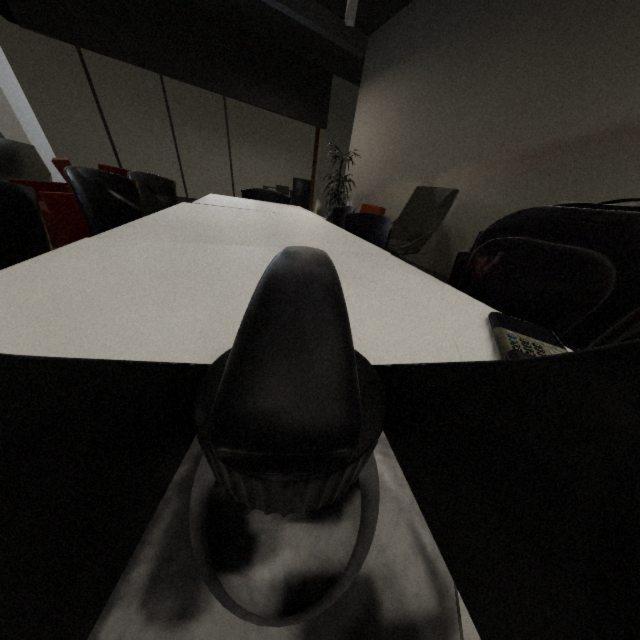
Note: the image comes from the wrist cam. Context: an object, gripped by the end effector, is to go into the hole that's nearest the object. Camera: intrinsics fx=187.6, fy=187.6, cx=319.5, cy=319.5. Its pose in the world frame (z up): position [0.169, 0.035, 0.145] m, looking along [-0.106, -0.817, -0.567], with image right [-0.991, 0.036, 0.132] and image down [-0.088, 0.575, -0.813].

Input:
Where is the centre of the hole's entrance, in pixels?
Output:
(292, 460)
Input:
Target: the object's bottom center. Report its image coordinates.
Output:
(294, 411)
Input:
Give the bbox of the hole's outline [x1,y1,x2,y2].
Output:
[189, 386, 379, 626]
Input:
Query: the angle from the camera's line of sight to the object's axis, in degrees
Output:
37
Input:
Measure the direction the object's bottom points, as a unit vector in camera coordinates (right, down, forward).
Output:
[-0.10, 0.89, 0.44]
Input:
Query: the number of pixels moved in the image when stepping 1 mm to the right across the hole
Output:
2.5
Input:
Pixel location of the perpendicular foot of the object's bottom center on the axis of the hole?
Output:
(294, 450)
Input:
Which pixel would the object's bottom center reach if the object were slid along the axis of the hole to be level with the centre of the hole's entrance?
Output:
(293, 422)
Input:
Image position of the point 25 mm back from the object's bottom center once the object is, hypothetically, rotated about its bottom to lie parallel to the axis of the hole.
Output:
(298, 375)
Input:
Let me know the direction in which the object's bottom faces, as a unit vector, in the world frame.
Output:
[-0.02, 0.15, -0.99]
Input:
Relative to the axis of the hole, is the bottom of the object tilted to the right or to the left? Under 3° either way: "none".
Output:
none
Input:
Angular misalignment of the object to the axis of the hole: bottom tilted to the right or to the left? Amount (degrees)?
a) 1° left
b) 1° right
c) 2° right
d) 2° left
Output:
c
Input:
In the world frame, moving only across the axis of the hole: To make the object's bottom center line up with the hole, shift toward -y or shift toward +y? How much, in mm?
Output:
15.1 mm +y
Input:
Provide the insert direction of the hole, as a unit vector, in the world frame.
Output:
[0.00, 0.00, -1.00]
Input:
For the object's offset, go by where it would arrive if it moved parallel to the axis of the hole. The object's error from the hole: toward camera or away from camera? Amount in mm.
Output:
Away from camera, 15.1 mm.
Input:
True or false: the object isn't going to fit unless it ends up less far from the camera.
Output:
True
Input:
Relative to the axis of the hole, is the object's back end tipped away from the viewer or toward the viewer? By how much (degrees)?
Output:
8° away
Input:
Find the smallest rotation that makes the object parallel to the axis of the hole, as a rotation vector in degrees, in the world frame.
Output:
[-8, -1, 0]
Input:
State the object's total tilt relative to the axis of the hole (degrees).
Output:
9
